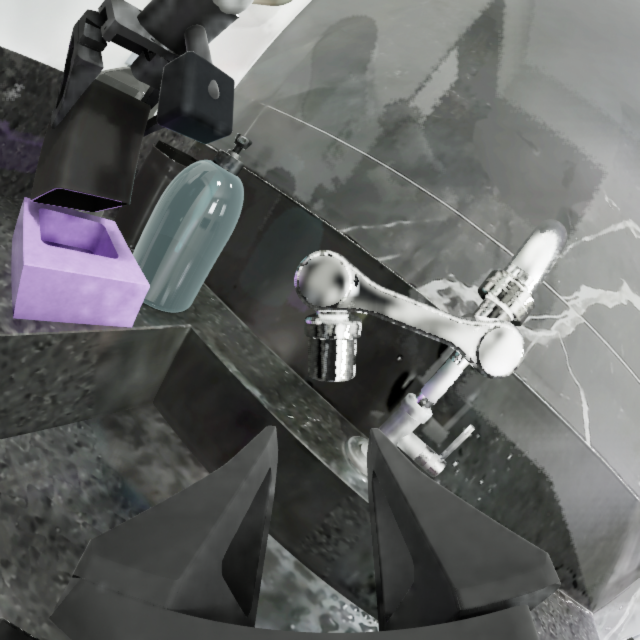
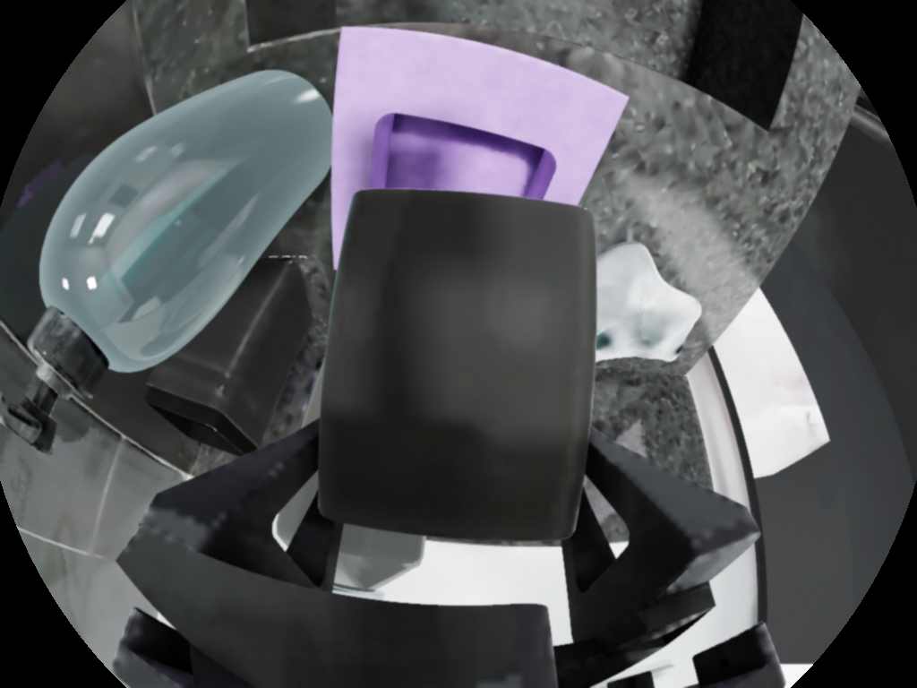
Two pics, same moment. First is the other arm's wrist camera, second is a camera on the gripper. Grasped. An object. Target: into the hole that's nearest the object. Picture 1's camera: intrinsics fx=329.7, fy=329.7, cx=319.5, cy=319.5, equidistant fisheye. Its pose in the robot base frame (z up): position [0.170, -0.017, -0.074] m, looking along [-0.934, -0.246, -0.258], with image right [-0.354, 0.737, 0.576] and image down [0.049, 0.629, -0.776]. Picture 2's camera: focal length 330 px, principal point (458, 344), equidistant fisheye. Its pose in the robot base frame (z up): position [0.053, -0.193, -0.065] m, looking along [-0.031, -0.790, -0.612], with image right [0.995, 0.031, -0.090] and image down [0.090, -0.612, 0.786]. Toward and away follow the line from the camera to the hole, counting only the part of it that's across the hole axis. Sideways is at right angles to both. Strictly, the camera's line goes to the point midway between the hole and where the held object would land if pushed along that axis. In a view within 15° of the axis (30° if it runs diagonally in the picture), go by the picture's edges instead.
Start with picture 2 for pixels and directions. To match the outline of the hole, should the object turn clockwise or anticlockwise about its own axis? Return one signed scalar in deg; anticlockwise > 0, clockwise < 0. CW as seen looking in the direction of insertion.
-10

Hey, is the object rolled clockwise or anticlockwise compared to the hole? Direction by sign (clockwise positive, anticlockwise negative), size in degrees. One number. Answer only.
-10

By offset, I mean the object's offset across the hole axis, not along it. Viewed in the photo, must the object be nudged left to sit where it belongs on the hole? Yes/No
Yes

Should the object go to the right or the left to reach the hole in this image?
The left

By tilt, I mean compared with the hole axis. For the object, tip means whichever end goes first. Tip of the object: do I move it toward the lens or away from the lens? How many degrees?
Away from the lens, 32°

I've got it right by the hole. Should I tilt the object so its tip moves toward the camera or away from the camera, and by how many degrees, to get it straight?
Tip away from the camera, 32°
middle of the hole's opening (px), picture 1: (76, 232)
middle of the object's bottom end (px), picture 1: (77, 201)
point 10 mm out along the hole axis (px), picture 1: (80, 221)
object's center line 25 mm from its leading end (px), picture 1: (83, 171)
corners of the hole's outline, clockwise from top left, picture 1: (38, 207), (103, 224), (120, 260), (41, 243)
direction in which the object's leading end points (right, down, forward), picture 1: [-0.09, 0.99, 0.10]
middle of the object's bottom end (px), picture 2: (470, 241)
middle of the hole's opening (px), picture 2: (451, 204)
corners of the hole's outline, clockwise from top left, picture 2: (376, 110), (562, 154), (506, 282), (365, 251)
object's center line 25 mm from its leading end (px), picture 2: (464, 312)
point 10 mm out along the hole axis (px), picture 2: (448, 216)
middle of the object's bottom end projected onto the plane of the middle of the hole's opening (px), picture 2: (474, 207)
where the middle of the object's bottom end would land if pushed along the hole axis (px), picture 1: (66, 230)
